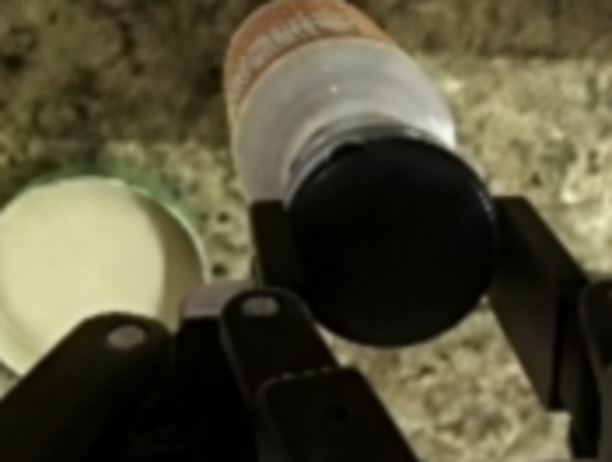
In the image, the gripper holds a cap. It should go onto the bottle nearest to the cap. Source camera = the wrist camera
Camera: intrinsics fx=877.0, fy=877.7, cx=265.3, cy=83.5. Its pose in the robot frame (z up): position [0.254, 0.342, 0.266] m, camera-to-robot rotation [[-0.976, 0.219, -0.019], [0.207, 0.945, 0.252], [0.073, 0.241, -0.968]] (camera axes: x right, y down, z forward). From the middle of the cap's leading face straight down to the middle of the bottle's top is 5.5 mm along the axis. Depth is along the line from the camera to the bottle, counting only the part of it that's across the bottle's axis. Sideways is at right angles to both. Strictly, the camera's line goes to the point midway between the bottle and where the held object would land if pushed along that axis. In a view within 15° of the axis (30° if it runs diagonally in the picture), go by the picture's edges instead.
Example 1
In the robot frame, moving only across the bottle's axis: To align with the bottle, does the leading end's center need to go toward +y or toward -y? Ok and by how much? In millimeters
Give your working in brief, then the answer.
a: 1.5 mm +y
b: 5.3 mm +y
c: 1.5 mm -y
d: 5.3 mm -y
Move to the right ≈ 0.3 mm, along [-0.97, -0.25, 0.00]
Move away from the viewer ≈ -5.4 mm, along [-0.25, 0.97, 0.00]
y: 0.3 × -0.25 + -5.4 × 0.97 = -5.3 mm
Answer: d

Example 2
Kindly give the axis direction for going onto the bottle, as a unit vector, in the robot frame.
[0.00, 0.00, -1.00]

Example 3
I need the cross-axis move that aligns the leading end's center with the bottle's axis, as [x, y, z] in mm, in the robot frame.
[1.1, -5.2, 0.0]

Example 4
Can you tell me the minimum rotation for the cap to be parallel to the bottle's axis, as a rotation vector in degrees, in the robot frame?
[-4, -1, 0]

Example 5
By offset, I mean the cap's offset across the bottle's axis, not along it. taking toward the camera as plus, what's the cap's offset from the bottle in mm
-5.4 mm

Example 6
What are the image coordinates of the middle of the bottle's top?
[364, 189]

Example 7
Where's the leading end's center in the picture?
[380, 222]

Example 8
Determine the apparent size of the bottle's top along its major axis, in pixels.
160 px

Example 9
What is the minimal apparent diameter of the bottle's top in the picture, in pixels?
147 px

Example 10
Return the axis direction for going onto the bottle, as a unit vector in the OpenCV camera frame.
[-0.07, -0.24, 0.97]

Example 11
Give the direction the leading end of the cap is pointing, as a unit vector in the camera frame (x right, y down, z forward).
[-0.03, -0.18, 0.98]

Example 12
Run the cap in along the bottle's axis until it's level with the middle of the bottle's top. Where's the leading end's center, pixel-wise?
[374, 211]

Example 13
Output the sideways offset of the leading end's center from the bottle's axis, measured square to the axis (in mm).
5.4 mm
